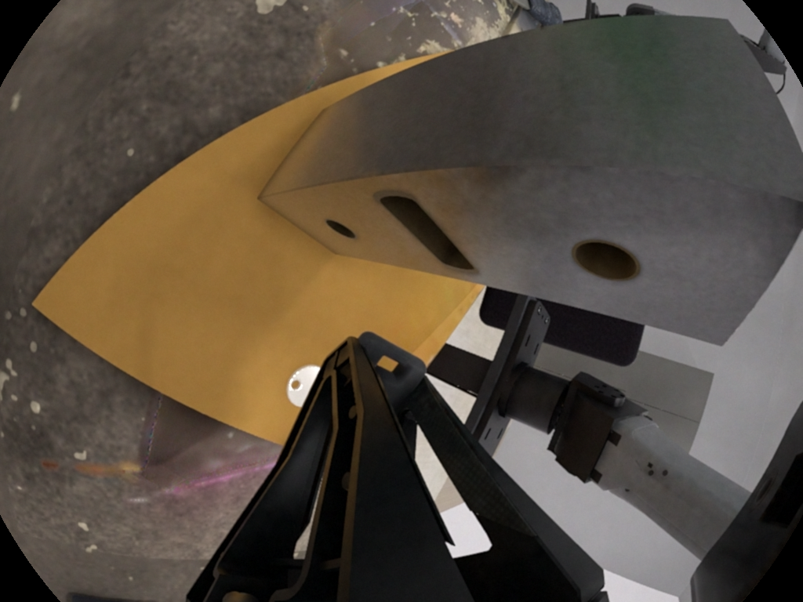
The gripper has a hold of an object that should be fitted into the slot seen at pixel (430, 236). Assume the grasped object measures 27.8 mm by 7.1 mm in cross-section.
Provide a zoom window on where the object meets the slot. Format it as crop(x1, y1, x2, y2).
crop(320, 140, 580, 400)
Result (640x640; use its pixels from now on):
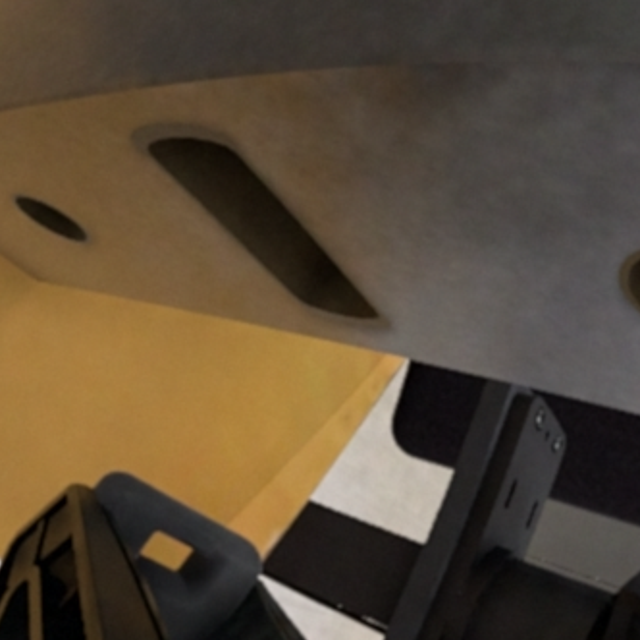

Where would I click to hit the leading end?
(196,512)

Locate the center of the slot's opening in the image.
(272,237)

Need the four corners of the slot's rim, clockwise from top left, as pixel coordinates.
(133,139), (220,134), (387,324), (306,309)

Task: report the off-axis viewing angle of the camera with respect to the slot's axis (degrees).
68.2°

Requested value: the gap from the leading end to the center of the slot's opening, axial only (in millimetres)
27.5 mm

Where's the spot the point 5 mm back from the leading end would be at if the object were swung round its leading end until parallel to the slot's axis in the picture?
(177,550)

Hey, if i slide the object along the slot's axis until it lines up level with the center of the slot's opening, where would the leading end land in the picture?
(296,308)

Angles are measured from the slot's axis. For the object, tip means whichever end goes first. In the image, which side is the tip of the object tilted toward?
Right

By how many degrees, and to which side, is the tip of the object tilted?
10.0° to the right

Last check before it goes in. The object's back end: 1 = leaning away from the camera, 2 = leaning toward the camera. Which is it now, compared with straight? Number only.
1

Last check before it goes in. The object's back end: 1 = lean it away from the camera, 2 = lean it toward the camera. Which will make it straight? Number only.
2

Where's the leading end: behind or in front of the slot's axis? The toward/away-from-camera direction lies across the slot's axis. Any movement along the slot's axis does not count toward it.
Behind

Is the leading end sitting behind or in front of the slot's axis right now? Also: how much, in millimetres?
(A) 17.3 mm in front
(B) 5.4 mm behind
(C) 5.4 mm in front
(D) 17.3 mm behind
D

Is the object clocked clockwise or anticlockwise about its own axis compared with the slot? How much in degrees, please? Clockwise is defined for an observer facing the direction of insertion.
Anticlockwise, 14.1°
